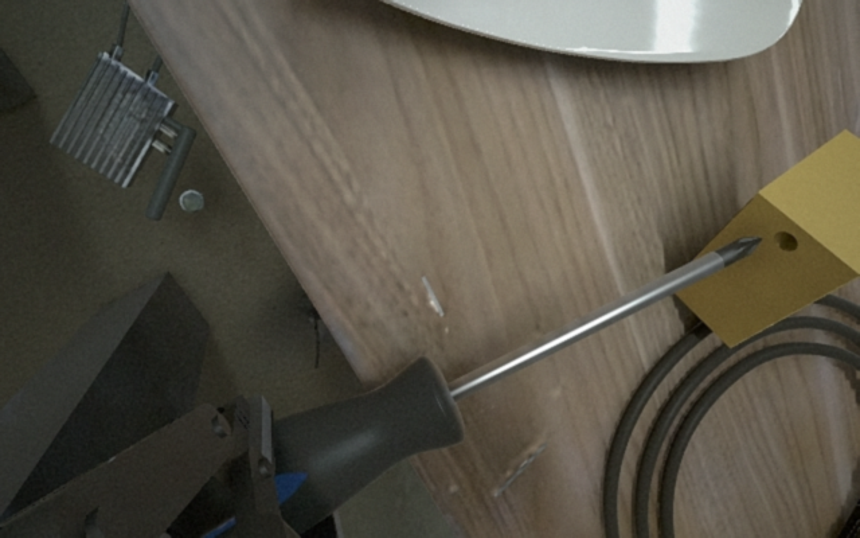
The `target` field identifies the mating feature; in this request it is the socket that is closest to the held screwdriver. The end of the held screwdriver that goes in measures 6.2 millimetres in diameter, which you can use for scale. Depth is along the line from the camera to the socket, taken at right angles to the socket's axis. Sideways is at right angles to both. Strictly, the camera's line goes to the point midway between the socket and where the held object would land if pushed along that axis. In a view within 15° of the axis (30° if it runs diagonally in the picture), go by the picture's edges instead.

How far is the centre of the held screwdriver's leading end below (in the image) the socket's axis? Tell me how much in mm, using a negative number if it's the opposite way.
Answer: -4.9

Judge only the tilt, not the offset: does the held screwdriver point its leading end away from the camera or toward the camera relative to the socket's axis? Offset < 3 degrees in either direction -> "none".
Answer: Toward

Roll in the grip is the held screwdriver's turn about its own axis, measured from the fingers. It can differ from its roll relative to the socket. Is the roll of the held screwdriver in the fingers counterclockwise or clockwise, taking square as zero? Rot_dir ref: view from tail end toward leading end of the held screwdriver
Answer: Clockwise

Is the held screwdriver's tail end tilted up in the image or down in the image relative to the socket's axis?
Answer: Up

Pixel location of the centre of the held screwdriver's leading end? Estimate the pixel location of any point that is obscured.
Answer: [760, 238]

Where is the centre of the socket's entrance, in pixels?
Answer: [785, 241]

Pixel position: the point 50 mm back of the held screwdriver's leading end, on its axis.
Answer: [616, 311]

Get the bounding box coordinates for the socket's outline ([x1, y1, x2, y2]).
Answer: [773, 231, 797, 251]

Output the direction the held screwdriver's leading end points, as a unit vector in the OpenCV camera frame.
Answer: [0.89, -0.45, 0.00]

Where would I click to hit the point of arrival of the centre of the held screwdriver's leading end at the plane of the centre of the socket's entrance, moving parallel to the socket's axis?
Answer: [771, 230]

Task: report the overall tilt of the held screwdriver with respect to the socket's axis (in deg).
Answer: 13 degrees
